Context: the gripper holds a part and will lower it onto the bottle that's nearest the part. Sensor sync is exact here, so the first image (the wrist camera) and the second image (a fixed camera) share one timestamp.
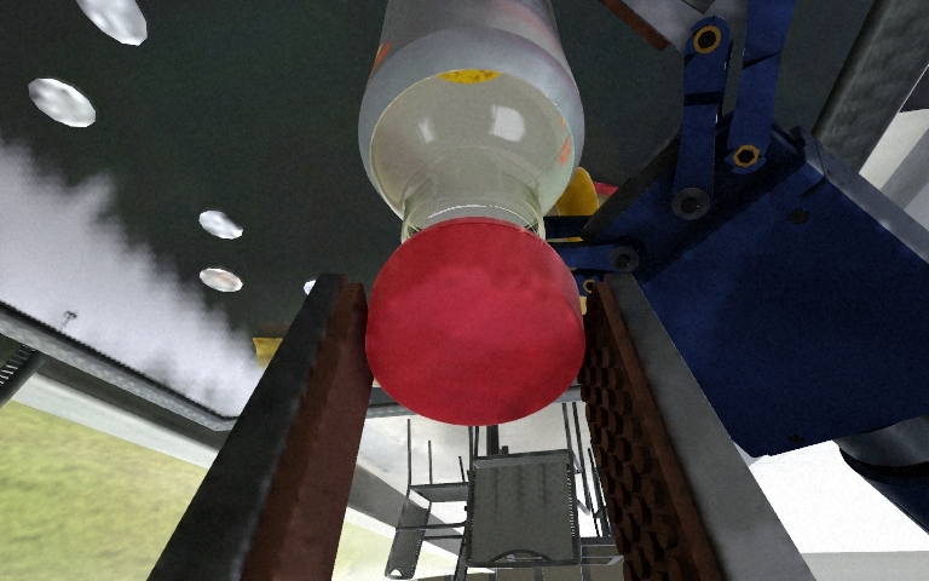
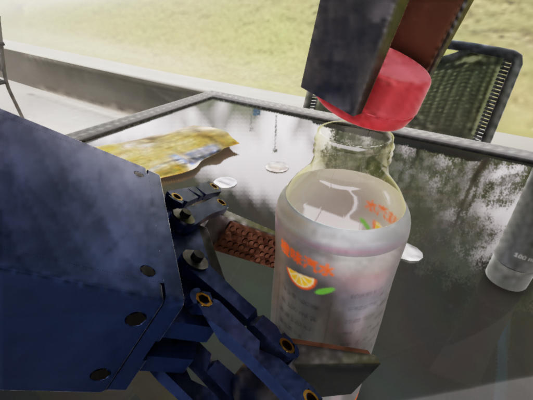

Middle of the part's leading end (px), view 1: [474, 297]
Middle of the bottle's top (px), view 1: [473, 255]
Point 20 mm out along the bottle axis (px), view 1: [474, 335]
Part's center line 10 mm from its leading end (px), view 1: [474, 330]
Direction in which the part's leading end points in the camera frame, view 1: [0.01, -0.59, 0.81]
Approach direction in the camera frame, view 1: [0.00, -0.81, 0.59]
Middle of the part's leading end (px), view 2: [359, 104]
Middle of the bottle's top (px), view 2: [355, 132]
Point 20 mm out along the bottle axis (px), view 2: [364, 80]
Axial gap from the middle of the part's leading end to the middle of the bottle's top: 11.0 mm
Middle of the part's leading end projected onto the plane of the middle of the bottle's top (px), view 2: [354, 132]
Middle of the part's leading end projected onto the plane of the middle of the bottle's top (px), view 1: [473, 255]
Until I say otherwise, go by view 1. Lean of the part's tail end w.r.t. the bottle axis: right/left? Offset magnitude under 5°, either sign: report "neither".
neither
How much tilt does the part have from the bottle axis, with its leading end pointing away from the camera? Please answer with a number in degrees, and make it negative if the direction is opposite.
+18
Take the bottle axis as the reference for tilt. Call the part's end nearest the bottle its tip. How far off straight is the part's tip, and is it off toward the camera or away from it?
18°, away from the camera
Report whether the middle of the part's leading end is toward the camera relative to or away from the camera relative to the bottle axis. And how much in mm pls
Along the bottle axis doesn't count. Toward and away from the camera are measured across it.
Away, 0.3 mm
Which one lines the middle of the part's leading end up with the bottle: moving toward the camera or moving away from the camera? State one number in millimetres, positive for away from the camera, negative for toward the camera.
-0.3
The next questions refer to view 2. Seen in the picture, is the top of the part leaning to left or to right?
right
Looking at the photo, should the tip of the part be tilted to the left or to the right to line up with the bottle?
To the right.
